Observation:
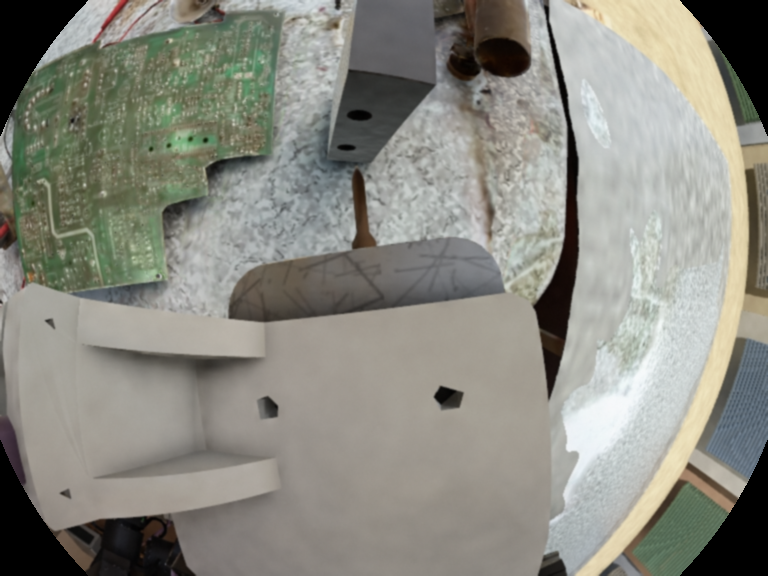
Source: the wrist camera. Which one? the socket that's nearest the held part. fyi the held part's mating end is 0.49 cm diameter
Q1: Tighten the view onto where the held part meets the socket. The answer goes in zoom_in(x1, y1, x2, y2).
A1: zoom_in(290, 100, 450, 260)
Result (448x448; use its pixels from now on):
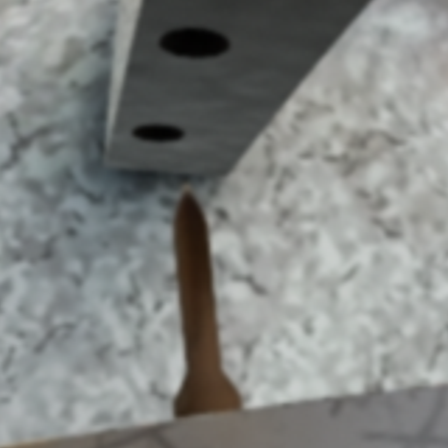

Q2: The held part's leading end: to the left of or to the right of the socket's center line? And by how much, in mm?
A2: 0.0 mm

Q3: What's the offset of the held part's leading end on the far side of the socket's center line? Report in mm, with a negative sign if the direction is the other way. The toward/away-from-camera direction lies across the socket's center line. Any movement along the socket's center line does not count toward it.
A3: -0.2

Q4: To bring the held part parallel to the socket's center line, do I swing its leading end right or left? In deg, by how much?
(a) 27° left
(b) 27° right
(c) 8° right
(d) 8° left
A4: c

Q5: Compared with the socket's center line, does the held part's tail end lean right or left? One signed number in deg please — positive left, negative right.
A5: -8

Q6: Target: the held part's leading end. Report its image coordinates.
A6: [185, 177]

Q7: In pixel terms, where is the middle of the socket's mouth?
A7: [194, 43]

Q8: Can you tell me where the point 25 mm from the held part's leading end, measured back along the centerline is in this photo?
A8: [202, 349]

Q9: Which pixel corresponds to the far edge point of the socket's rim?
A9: [193, 58]

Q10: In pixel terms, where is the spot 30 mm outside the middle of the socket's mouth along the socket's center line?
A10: [182, 234]

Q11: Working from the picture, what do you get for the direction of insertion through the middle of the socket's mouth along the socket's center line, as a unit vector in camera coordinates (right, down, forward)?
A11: [0.04, -0.99, -0.15]

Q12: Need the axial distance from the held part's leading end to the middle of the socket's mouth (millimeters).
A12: 21.5 mm

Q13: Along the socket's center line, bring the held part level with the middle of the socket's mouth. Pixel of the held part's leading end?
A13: [194, 43]

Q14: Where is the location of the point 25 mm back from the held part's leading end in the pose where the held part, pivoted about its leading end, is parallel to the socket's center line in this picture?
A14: [176, 350]
